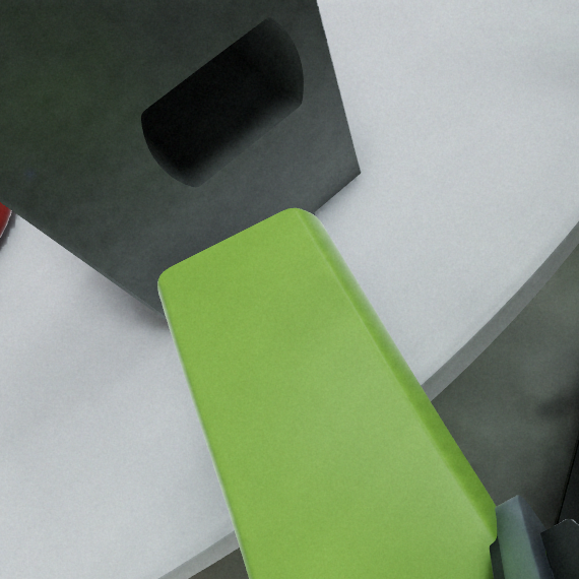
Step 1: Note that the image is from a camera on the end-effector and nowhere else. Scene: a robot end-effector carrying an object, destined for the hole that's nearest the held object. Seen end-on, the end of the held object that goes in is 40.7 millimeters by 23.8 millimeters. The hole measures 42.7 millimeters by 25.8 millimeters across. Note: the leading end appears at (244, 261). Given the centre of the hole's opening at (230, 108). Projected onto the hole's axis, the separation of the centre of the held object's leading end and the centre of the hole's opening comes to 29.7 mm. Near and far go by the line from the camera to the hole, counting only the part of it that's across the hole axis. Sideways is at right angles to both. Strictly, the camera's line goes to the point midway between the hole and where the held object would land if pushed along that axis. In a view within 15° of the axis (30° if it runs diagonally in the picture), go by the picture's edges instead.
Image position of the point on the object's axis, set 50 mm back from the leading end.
(344, 481)

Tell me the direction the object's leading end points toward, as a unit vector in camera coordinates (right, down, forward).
[-0.43, -0.82, 0.37]

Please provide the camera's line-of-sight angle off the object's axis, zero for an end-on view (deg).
60.3°

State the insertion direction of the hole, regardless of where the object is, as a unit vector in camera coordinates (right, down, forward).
[-0.64, -0.63, 0.44]

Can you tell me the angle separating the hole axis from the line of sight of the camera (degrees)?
41.5°

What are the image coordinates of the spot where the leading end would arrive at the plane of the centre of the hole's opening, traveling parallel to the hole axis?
(177, 188)

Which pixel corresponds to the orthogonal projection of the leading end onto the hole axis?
(308, 174)

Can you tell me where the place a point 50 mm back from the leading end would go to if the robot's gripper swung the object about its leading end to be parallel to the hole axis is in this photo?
(403, 433)

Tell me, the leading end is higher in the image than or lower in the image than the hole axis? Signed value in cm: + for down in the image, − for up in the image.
+2.28

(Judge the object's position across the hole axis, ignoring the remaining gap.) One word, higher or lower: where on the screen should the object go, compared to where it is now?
higher

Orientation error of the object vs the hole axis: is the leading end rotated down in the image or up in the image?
Up

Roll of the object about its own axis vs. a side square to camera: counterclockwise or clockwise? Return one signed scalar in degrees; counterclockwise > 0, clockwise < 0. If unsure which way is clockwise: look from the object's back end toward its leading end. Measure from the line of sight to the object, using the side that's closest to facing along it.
+7.2
